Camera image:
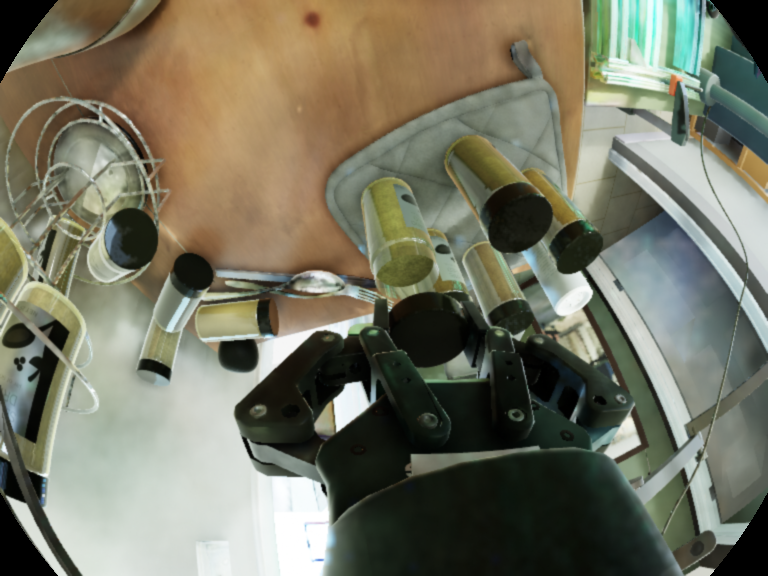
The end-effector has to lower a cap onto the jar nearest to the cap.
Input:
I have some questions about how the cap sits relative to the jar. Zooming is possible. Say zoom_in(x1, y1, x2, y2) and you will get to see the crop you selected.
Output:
zoom_in(310, 150, 510, 350)
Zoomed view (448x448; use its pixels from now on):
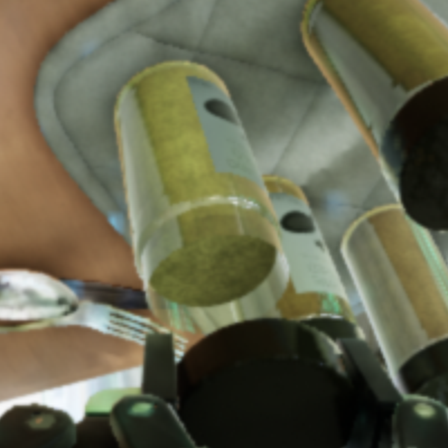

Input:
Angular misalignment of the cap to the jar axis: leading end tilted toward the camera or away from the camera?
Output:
Away

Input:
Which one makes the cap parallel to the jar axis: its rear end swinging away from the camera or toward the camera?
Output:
Away

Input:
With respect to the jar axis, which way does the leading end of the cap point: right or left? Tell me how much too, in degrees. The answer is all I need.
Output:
Right, 2°

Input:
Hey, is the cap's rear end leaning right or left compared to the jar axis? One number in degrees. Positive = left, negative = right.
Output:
+2

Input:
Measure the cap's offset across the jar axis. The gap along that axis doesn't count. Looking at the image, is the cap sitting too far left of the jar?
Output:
No

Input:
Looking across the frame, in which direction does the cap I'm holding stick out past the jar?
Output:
To the right.
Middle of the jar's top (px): (212, 264)
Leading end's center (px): (258, 389)
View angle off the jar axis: 48°
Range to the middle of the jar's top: 18.9 cm
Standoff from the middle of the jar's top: 43 mm
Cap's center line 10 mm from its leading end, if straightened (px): (267, 424)
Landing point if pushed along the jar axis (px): (225, 262)
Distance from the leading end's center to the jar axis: 4 mm
